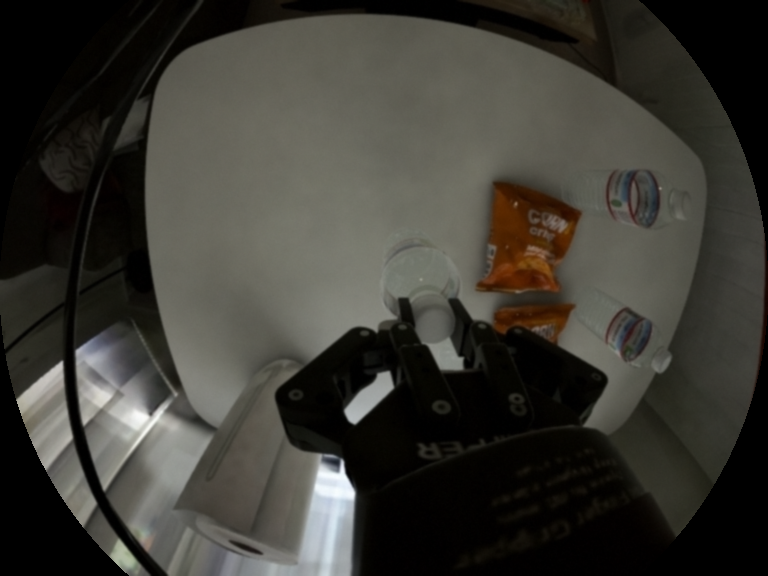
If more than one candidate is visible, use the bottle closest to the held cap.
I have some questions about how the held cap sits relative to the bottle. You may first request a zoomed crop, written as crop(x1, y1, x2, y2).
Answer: crop(370, 260, 470, 360)
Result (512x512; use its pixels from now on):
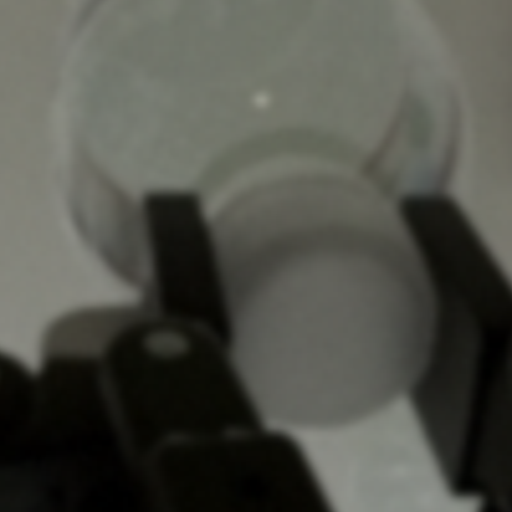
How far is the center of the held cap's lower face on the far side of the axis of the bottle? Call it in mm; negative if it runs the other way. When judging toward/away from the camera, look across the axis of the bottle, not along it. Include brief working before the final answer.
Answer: Leading end at (302, 277), bottle at (292, 242)
Gap along the axis ≈ 6.2 mm
Pushed straight on, it lands at (296, 256)
Its miss has a component of 14.4 px farther from the camera
Scale that way ≈ 7.08 px/mm
Offset = 14.4 / 7.08 = 2.0 mm
So: +2.0
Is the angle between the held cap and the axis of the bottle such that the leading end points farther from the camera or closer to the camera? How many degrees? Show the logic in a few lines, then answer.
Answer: Leading end at (302, 277)
10 mm back along its center line: (315, 315)
If it were straight, that would be at (314, 313)
The difference has a component of 2.5 px farther from the camera
At about 7.51 px/mm, that's 2.5 / 7.51 = 0.3 mm
Its rear end leans asin(0.3 / 10) = 2° that way, so its leading end points closer to the camera
So: Closer, 2°
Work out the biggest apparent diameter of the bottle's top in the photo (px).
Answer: 232 px
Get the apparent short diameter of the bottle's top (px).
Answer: 209 px
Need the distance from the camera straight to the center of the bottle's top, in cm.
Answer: 17.3 cm
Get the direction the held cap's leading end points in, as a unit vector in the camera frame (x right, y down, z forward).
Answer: [0.00, -0.36, 0.93]
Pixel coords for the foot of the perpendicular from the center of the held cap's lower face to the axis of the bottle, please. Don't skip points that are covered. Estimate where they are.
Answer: (299, 262)
